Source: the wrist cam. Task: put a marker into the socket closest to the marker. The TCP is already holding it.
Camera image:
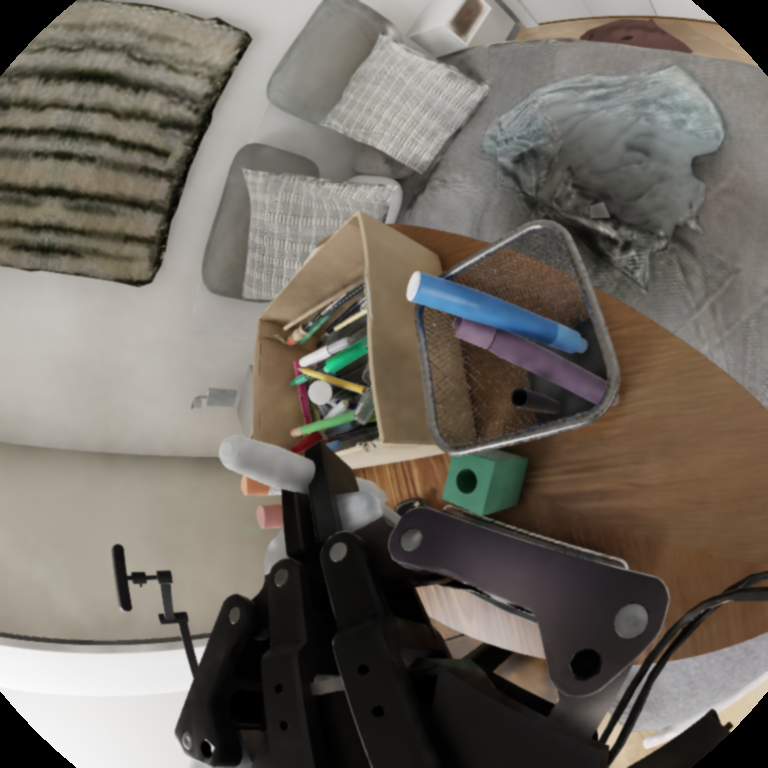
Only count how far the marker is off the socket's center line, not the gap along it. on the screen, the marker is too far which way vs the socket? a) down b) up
a
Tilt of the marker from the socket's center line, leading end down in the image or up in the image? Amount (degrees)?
down, 8 deg
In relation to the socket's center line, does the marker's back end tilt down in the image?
no
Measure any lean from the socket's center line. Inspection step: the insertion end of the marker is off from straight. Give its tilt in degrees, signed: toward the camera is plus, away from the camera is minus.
-29°
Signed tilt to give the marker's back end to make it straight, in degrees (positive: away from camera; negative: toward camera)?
+29°
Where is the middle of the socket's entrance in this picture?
(466, 481)
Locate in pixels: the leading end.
(385, 499)
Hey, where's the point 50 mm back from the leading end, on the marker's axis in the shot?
(341, 487)
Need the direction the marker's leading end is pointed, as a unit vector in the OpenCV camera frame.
[0.35, 0.40, 0.85]
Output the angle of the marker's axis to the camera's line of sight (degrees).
21 deg
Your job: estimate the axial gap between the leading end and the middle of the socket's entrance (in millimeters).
71.9 mm
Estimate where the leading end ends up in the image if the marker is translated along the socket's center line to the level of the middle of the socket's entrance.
(466, 488)
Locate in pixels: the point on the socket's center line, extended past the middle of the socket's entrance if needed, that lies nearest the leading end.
(386, 490)
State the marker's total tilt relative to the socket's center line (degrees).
30 deg
